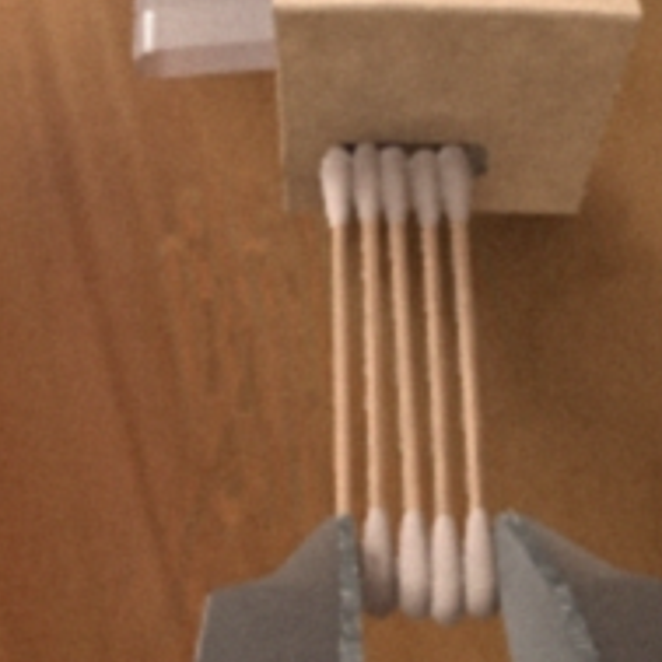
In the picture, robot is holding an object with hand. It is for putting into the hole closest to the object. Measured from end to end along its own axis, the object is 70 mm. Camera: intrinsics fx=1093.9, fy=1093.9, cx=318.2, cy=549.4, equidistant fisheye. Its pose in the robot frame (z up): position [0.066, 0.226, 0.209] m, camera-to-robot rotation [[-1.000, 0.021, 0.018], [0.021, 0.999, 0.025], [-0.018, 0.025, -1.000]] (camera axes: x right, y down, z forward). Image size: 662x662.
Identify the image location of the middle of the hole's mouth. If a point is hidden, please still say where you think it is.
[410, 162]
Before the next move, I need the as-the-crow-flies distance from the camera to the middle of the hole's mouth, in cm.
16.5 cm
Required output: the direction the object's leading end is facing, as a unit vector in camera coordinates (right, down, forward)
[-0.01, -0.96, 0.30]
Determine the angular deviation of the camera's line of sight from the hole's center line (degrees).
51.7°
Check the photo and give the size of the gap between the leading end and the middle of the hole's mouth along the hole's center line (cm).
0.1 cm
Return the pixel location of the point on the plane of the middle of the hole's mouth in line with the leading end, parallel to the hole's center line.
[396, 142]
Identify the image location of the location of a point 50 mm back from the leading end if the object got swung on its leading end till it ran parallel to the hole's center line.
[415, 466]
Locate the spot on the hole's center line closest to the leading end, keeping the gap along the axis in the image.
[411, 167]
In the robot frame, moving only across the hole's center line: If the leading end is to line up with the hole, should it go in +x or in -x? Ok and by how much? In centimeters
-x, 0.2 cm
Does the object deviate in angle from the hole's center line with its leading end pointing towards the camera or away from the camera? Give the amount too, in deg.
towards, 0.9°
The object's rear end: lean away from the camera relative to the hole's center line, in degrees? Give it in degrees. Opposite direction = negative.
0.9
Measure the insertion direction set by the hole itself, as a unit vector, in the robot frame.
[0.00, -0.94, -0.34]
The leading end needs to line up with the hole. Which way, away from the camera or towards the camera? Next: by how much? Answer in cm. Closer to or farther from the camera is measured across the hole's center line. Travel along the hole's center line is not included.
away, 0.5 cm
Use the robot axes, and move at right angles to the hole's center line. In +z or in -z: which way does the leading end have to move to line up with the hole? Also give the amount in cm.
-z, 0.5 cm
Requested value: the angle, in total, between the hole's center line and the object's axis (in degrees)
1.1°
